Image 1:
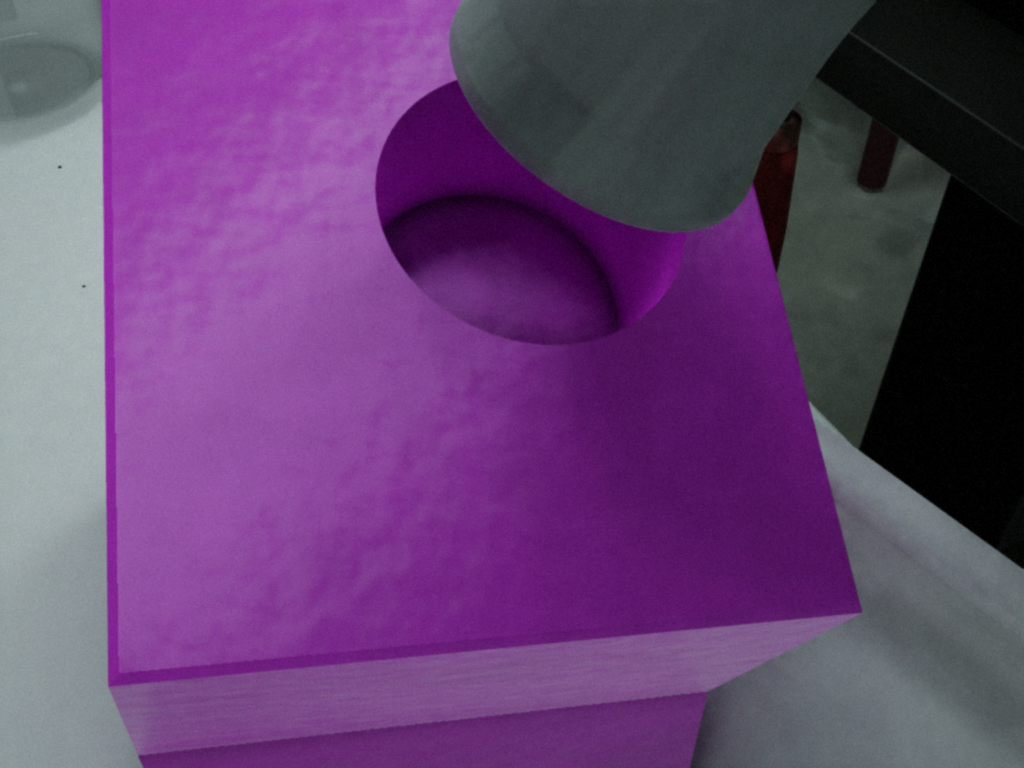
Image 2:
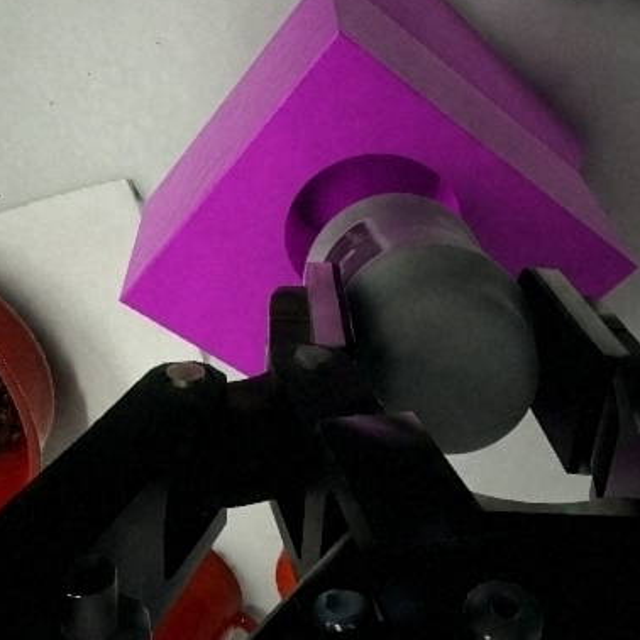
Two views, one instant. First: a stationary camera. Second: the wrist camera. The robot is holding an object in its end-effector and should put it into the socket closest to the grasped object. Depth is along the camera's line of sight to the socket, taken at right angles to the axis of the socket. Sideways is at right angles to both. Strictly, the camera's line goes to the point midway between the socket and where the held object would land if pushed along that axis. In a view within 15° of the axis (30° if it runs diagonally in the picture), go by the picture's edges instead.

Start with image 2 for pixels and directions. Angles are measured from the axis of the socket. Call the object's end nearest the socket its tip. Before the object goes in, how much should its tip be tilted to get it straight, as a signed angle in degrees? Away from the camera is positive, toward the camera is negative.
-20°
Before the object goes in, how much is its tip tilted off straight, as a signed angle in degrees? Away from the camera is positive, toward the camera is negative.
+20°
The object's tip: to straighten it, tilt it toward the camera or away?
Toward, by 20°.
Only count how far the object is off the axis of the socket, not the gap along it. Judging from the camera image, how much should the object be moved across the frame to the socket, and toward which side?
3.0 mm toward the left
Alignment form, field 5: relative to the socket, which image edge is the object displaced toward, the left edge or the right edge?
Right edge
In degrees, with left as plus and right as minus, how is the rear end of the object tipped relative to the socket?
-6°
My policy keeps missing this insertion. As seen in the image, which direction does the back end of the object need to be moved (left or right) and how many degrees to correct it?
Left, 6 degrees
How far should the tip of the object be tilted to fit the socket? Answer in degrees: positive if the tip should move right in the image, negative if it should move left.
+6°
